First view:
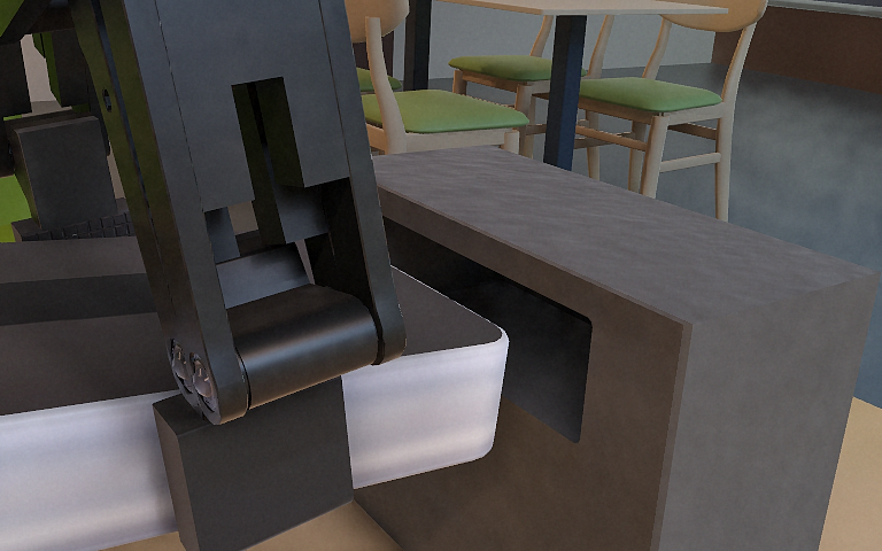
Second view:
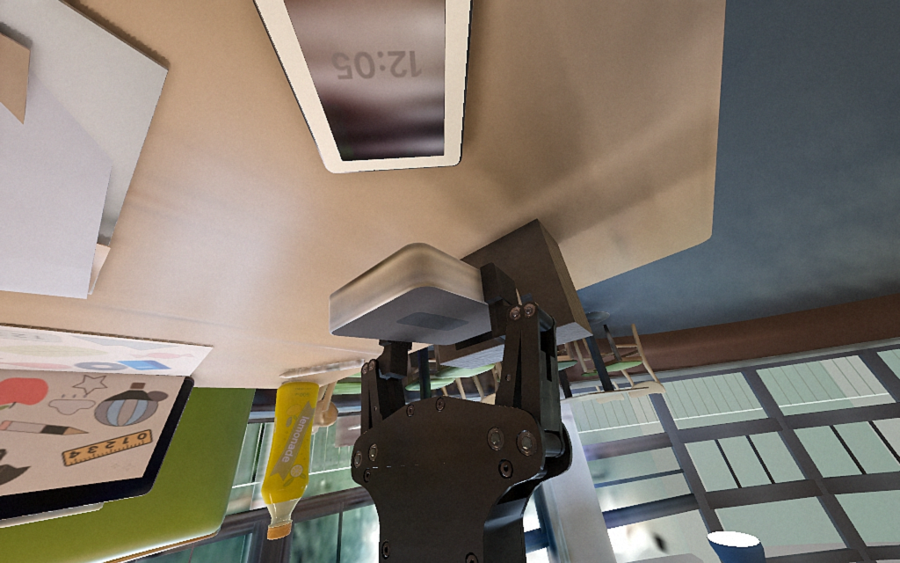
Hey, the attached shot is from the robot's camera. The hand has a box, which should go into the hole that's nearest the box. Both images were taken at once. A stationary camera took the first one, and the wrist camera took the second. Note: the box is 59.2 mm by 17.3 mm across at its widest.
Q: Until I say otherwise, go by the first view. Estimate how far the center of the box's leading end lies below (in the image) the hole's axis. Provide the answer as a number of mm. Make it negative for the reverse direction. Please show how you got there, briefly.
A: Leading end at (406, 324), hole at (460, 312)
Gap along the axis ≈ 11.0 mm
Pushed straight in, it lands at (460, 312)
Its miss has a component of 0.2 px down in the image
Scale that way ≈ 5.87 px/mm
Offset = 0.2 / 5.87 = 0.0 mm
Final answer: 0.0
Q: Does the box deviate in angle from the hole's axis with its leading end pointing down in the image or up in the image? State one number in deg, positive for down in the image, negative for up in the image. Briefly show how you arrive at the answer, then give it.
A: Leading end at (406, 324)
50 mm back along its center line: (88, 363)
If it were straight, that would be at (89, 394)
The difference has a component of 29.8 px up in the image
At about 7.53 px/mm, that's 29.8 / 7.53 = 4.0 mm
Its rear end leans asin(4.0 / 50) = 5° that way, so its leading end points down in the image
Final answer: 5
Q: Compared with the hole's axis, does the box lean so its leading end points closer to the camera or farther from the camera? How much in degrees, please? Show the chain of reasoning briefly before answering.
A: Leading end at (406, 324)
50 mm back along its center line: (88, 363)
If it were straight, that would be at (89, 394)
The difference has a component of 3.5 px closer to the camera
At about 1.53 px/mm, that's 3.5 / 1.53 = 2.3 mm
Its rear end leans asin(2.3 / 50) = 3° that way, so its leading end points farther from the camera
Final answer: Farther, 3°
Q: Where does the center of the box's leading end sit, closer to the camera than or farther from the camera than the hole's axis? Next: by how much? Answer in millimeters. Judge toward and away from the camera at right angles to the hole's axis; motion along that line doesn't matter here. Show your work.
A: The first view: leading end at (406, 324), hole at (460, 312)
The second view: leading end at (482, 319), hole at (491, 323)
Let g be the gap along the axis, d the offset away from the first view's camera, and s the offset downward in the first view
s ≈ 0.0 mm
In the first view it looks 9.2 mm out along the axis: 0.83 g + 0.55 d = 9.2
In the second view it looks -0.1 mm across the axis (down is positive): -0.9 d - 0.44 s = -0.1
Solving: g = 11.0 mm, d = 0.1 mm
Final answer: Farther, 0.1 mm
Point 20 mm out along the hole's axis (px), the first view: (358, 334)
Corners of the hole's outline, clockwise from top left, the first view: (370, 209), (593, 320), (579, 446), (368, 306)
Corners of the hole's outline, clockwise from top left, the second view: (452, 323), (530, 292), (539, 323), (456, 350)
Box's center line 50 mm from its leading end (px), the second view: (430, 307)
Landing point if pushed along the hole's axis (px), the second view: (491, 323)
